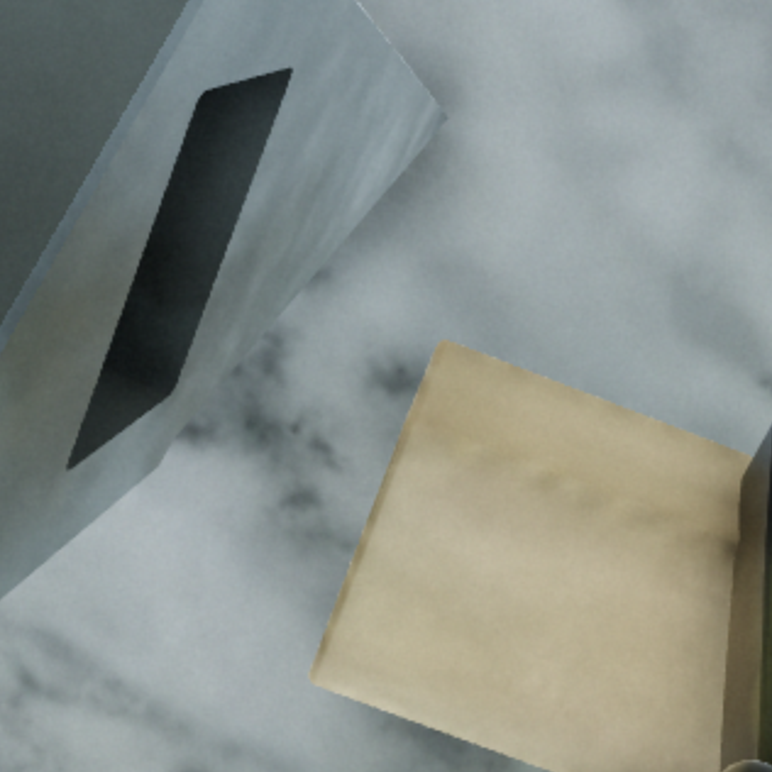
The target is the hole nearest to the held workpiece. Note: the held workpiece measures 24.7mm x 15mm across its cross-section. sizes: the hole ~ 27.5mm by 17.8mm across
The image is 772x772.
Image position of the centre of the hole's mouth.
[185, 260]

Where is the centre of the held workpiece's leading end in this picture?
[373, 505]

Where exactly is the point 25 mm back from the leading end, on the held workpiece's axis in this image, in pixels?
[671, 617]

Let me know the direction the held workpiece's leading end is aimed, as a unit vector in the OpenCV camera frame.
[-0.93, -0.36, -0.05]

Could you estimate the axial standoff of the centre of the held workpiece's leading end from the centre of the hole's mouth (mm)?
17.5 mm

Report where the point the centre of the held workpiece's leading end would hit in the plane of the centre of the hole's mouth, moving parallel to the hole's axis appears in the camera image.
[172, 412]

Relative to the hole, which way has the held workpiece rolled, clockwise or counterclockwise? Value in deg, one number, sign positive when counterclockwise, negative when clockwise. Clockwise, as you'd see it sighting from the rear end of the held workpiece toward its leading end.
7

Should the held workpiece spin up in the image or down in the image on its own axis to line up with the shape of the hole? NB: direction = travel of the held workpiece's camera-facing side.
up

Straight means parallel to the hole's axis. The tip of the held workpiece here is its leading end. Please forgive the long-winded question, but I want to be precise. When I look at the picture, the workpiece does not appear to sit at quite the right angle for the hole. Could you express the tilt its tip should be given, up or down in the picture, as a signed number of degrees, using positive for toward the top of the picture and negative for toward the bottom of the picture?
+4°

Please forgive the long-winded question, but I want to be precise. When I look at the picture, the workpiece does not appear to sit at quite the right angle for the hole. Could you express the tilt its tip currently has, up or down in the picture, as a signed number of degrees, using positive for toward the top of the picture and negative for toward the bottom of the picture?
-4°

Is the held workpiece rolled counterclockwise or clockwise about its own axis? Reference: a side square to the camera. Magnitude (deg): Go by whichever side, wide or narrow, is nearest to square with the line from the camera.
counterclockwise, 33°

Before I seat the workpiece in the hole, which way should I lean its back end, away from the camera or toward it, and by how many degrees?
Toward the camera, by 5 degrees.

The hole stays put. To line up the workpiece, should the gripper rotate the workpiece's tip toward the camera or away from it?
Rotate the tip 5° away from the camera.

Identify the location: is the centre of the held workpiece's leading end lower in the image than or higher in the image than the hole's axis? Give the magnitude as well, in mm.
lower, 10.4 mm

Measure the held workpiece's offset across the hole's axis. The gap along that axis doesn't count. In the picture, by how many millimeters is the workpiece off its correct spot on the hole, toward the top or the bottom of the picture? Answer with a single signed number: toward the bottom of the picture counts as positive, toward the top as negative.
+10.4 mm

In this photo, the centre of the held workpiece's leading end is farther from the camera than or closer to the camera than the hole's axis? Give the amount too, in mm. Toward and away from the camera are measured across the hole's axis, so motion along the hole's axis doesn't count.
farther, 16.2 mm

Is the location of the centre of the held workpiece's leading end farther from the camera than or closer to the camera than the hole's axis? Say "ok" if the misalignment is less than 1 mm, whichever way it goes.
farther
